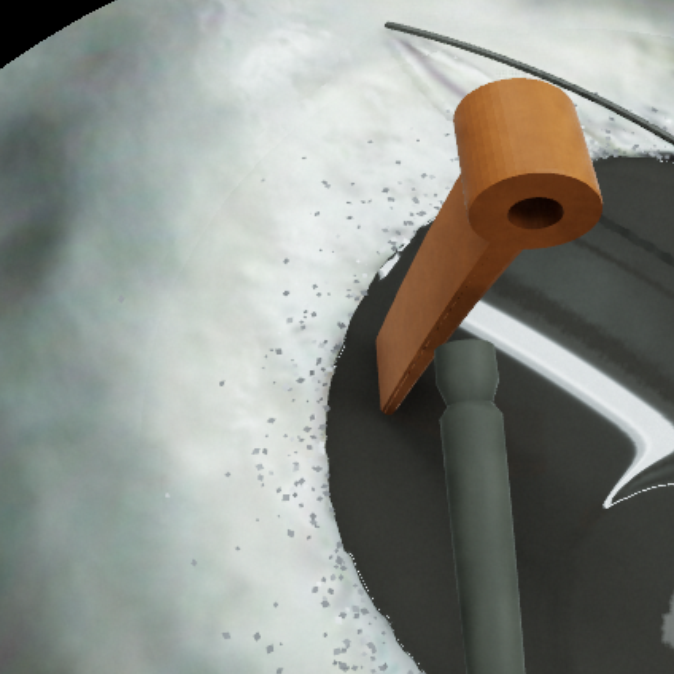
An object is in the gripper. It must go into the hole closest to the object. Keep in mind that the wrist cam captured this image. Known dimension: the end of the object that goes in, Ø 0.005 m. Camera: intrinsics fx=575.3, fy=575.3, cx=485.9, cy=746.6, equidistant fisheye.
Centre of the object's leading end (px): [464, 348]
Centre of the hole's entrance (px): [535, 213]
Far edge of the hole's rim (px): [536, 229]
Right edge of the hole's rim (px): [563, 211]
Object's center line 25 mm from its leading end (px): [493, 644]
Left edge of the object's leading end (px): [433, 352]
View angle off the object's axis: 73°
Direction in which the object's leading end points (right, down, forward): [-0.09, -0.92, -0.38]
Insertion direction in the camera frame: [-0.10, -0.97, -0.21]
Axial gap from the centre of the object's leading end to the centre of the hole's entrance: 22.2 mm
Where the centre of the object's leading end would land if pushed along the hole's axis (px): [442, 166]
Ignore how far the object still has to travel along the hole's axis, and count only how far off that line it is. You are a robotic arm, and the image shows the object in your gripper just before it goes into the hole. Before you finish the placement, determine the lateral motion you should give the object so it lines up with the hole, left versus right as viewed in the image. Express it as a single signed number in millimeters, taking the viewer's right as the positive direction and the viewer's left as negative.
+8.2 mm
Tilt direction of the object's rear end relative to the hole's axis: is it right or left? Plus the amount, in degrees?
Left, 1°
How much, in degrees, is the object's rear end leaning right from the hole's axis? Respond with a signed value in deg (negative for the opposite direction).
-1
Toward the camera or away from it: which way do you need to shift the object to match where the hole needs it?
Away
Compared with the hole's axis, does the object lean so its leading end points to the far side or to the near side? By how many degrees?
Near side, 10°
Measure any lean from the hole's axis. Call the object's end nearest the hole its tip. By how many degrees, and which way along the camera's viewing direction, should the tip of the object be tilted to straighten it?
10° away from the camera
